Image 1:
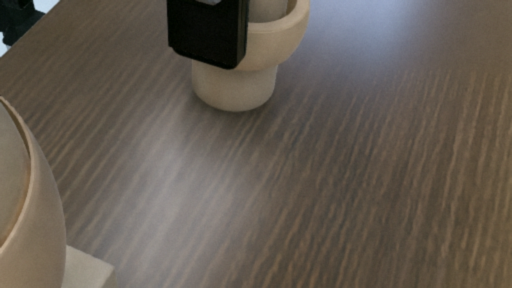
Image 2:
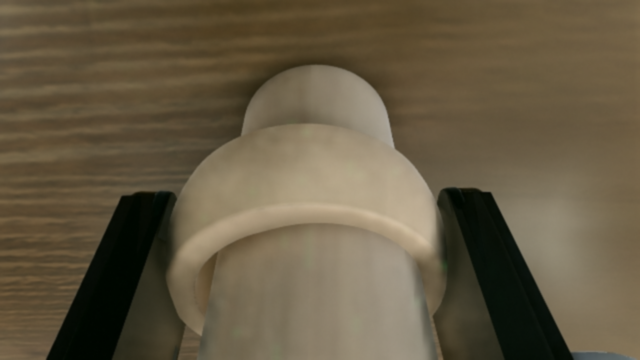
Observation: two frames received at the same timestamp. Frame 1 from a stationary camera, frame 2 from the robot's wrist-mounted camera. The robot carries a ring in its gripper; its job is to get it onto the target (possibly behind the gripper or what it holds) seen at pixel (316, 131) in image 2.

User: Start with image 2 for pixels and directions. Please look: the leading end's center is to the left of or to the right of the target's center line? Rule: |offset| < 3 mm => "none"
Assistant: none
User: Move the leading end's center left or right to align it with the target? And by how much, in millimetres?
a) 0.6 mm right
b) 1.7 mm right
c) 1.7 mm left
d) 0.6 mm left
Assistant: b
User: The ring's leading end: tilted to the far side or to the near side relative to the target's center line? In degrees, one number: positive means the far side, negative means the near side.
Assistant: -6
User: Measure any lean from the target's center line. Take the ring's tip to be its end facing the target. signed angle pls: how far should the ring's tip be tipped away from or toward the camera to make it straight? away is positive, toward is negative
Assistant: +6°
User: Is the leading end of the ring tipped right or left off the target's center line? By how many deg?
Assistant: left, 1°
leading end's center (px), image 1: (237, 27)
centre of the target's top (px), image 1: (233, 81)
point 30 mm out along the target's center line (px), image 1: (239, 12)
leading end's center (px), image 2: (306, 216)
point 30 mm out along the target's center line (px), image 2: (317, 234)
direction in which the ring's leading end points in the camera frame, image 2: [-0.02, -0.70, 0.71]
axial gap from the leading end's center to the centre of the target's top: 25.4 mm
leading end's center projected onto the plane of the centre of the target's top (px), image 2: (308, 132)
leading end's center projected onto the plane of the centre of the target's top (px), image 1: (232, 84)
